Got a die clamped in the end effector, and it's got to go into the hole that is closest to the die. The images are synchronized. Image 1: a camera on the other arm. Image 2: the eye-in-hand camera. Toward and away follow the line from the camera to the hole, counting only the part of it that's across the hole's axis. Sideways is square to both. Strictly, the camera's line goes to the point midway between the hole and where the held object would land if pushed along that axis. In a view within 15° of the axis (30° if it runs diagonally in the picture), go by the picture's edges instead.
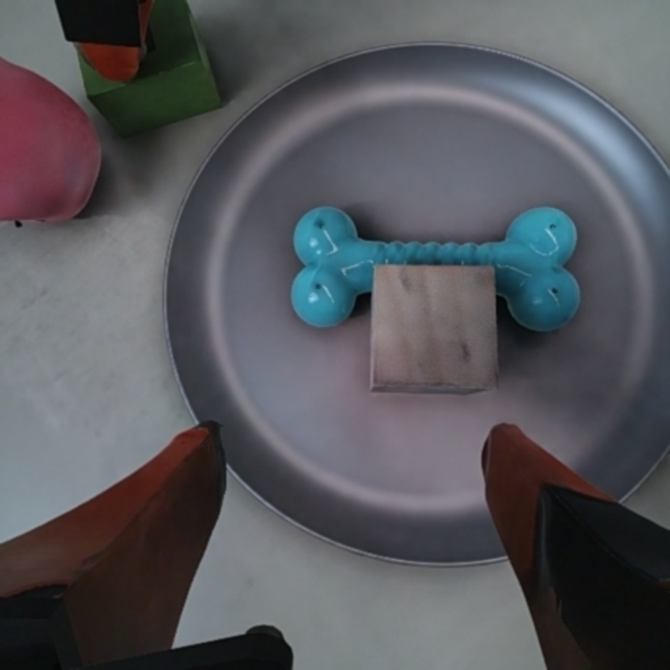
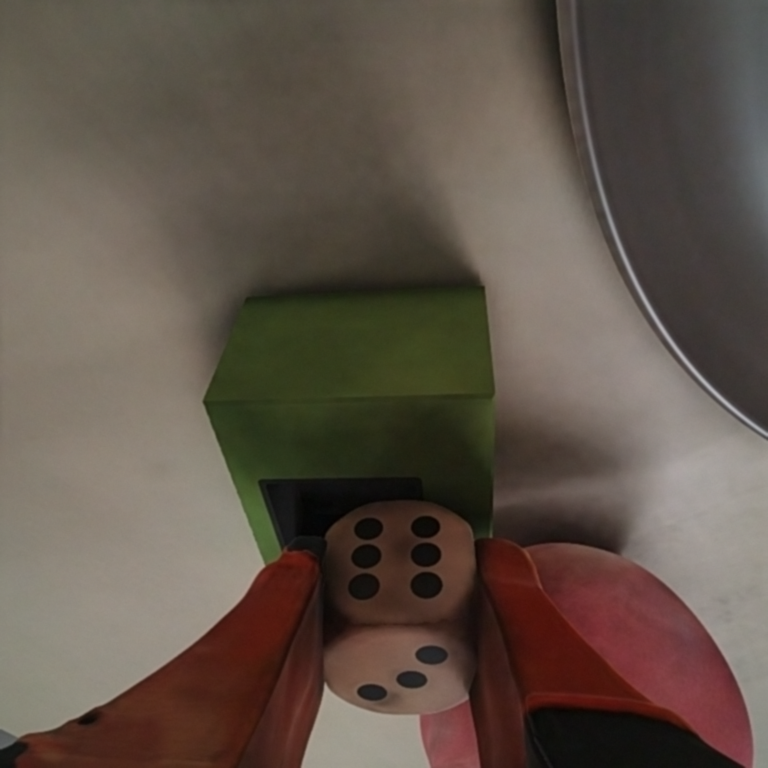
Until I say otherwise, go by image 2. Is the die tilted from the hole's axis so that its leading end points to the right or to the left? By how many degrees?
left, 1.1 deg
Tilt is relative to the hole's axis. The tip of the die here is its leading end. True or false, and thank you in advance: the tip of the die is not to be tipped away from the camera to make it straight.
True
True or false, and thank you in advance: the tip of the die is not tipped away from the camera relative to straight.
False
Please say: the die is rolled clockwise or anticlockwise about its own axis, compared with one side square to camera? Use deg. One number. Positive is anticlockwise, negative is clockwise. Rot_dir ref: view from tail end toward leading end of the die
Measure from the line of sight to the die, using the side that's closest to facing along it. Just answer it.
5.1
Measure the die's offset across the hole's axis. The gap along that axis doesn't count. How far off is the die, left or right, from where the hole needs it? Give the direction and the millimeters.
11.5 mm right
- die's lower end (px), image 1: (117, 48)
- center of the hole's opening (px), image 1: (118, 34)
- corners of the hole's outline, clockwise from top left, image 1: (84, 20), (140, 2), (153, 49), (95, 67)
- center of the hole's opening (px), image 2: (349, 530)
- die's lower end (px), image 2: (403, 547)
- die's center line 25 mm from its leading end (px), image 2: (401, 661)
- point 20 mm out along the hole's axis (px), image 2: (337, 619)
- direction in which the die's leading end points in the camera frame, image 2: [0.04, -0.58, 0.81]
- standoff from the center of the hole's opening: 0.34 cm
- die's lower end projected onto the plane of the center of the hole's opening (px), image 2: (404, 533)
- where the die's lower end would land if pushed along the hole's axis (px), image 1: (120, 53)
